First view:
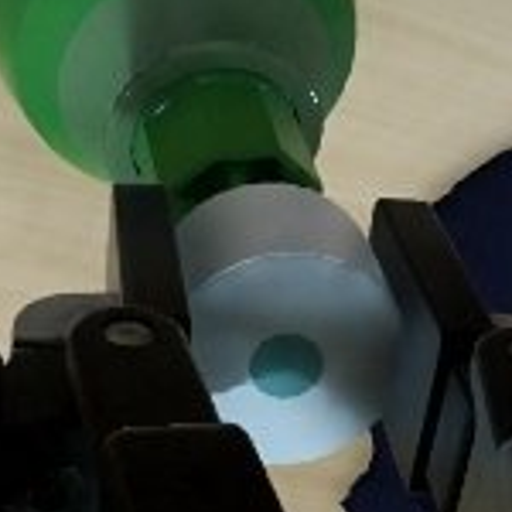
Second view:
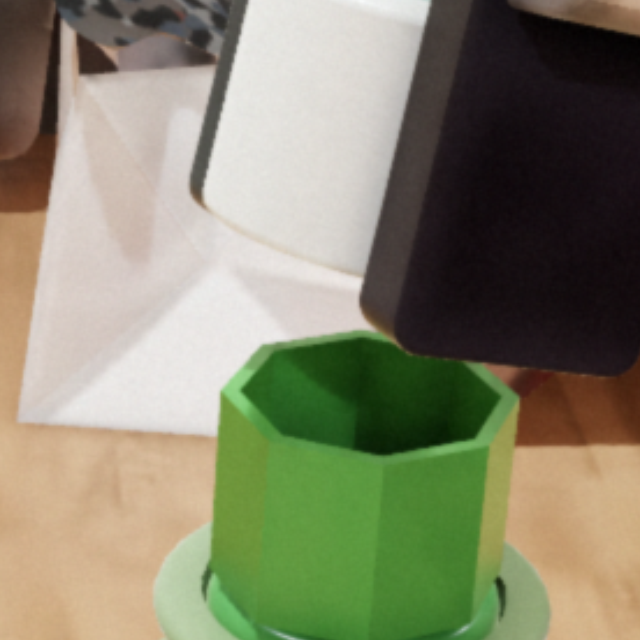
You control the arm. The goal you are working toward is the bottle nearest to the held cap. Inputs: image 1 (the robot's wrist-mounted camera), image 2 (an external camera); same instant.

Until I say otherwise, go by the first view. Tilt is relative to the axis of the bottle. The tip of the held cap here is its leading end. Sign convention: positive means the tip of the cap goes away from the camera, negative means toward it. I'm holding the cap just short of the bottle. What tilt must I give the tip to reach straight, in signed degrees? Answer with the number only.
-14
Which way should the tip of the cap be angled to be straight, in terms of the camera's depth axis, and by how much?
Toward the camera, 14°
